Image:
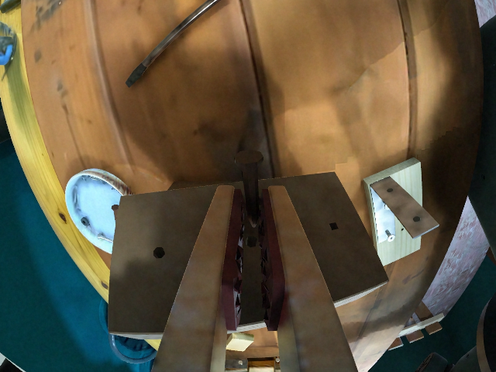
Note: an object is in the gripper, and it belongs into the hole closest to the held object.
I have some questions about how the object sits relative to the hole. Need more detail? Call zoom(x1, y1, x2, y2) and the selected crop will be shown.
zoom(180, 130, 330, 280)
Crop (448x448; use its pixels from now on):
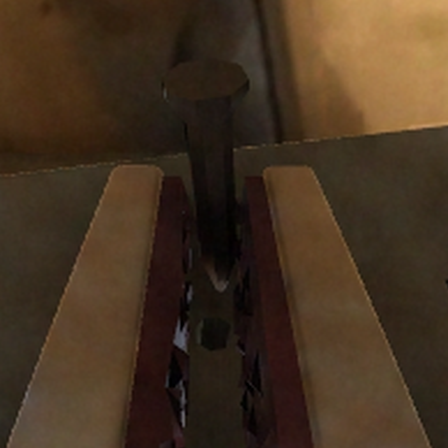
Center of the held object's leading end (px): (220, 288)
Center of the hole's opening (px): (214, 333)
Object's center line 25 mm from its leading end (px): (206, 103)
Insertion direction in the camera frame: [-0.05, 0.65, 0.76]
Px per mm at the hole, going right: 7.5
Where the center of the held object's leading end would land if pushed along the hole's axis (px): (214, 333)
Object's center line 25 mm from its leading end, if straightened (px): (240, 143)

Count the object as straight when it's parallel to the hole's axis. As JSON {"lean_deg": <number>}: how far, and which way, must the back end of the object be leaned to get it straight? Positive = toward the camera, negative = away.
{"lean_deg": 13}

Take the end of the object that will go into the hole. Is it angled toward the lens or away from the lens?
Toward the lens

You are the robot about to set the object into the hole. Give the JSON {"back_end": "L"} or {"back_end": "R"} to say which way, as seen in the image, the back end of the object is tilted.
{"back_end": "L"}

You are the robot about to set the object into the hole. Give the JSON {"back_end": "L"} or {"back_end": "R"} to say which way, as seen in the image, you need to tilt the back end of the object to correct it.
{"back_end": "R"}
